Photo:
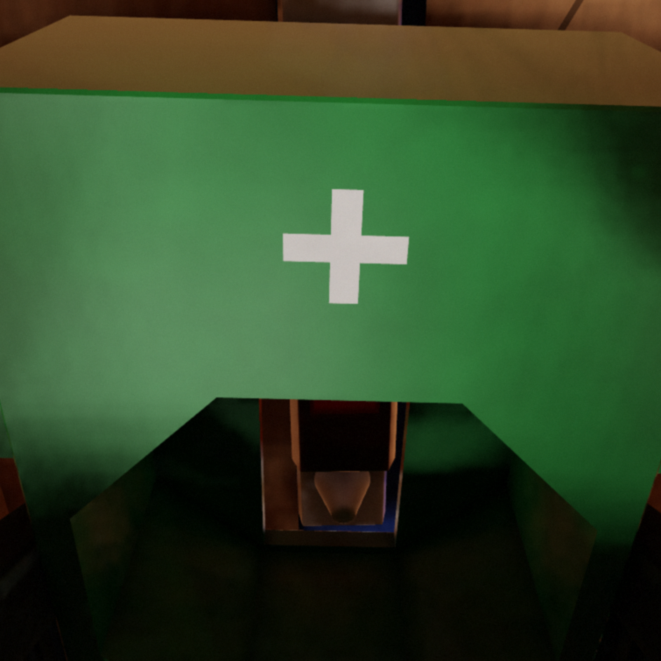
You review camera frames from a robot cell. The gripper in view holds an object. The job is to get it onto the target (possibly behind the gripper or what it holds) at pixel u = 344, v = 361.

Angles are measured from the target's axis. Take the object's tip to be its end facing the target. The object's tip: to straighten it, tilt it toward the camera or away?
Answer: Away, by 3°.
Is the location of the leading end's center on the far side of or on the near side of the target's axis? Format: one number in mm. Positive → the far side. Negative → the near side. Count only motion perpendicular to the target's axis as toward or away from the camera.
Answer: 3.7
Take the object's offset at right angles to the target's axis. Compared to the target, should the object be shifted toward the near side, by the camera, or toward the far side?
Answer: Toward the near side, 3.7 mm.
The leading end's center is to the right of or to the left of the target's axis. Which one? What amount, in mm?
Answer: Left, 1.8 mm
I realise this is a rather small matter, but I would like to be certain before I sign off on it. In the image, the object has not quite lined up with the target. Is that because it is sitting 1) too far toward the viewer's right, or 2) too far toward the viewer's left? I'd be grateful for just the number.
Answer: 2
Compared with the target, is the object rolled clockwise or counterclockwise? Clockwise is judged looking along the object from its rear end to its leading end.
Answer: Clockwise
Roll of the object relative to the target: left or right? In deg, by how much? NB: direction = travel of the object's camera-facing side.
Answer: Right, 2°
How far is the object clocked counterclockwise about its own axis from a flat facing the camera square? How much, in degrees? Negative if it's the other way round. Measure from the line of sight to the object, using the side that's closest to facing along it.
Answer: -1
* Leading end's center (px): (333, 406)
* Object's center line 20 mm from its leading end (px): (332, 511)
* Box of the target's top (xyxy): [286, 222, 403, 475]
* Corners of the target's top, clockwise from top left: (286, 223), (403, 222), (392, 474), (295, 475)
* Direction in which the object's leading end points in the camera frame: [0.00, -0.51, 0.86]
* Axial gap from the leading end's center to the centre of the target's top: 6.0 mm
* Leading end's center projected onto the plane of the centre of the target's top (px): (333, 382)
